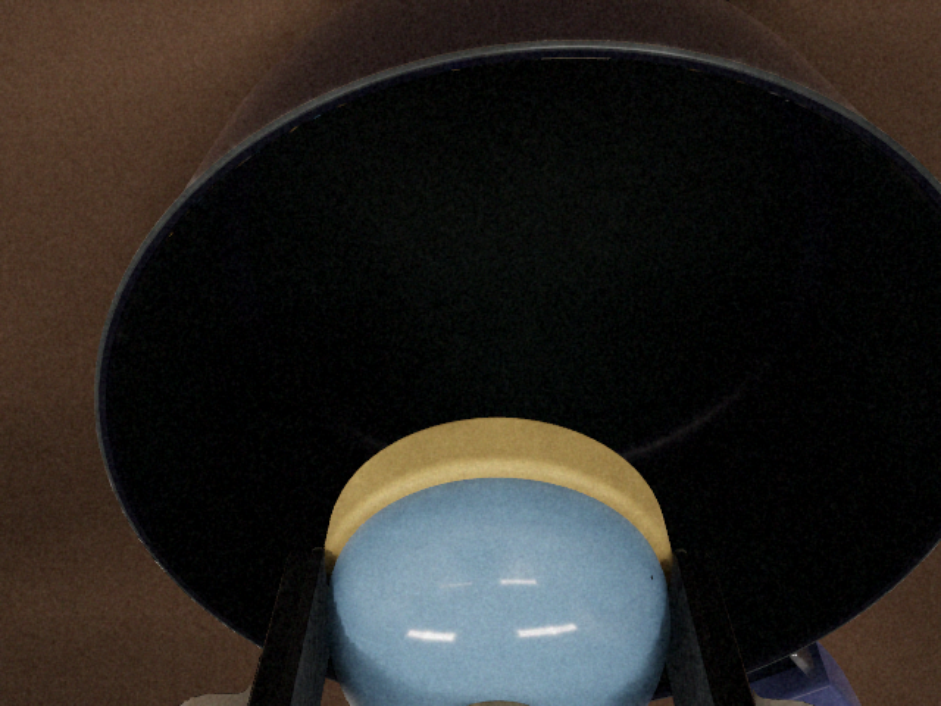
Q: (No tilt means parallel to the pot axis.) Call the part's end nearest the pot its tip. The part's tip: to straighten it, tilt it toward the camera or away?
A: Toward, by 5°.
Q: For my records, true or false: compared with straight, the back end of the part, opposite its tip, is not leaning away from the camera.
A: True
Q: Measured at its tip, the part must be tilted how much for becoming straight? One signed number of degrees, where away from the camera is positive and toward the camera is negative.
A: -5°
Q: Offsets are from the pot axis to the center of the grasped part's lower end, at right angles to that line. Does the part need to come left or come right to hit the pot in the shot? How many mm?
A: Right, 10 mm
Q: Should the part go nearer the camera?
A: Yes
